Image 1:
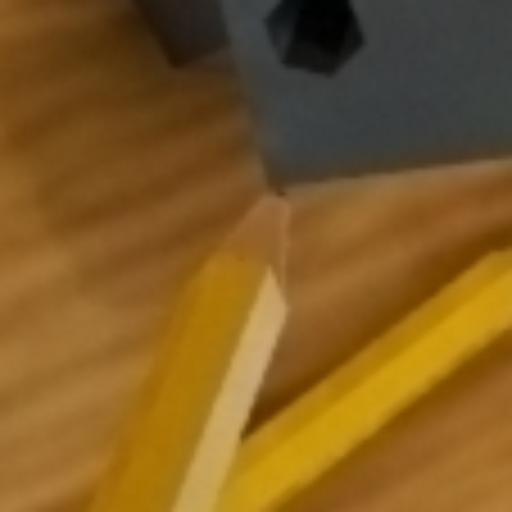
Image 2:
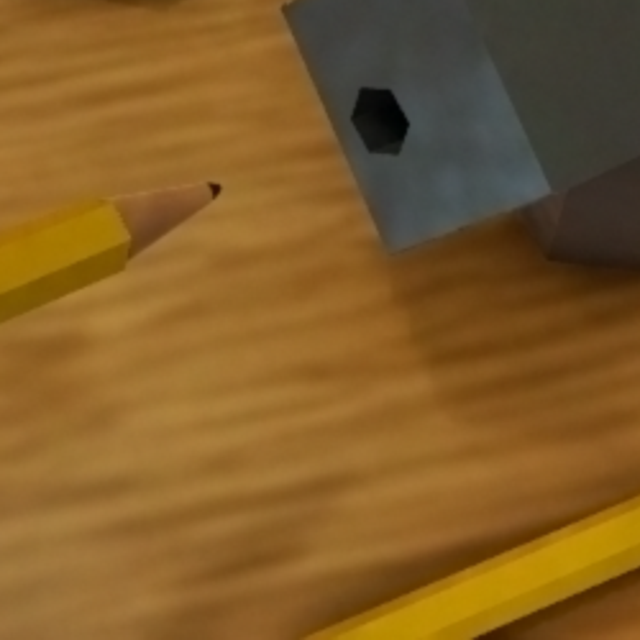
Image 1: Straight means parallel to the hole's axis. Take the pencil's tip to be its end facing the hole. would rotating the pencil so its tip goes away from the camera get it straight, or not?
yes

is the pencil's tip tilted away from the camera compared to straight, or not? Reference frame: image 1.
no

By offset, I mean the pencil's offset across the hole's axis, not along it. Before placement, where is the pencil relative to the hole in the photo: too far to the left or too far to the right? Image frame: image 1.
It's too far to the right.

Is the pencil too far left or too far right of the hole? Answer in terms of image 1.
right

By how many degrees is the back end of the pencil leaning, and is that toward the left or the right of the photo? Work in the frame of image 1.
2°, toward the left.
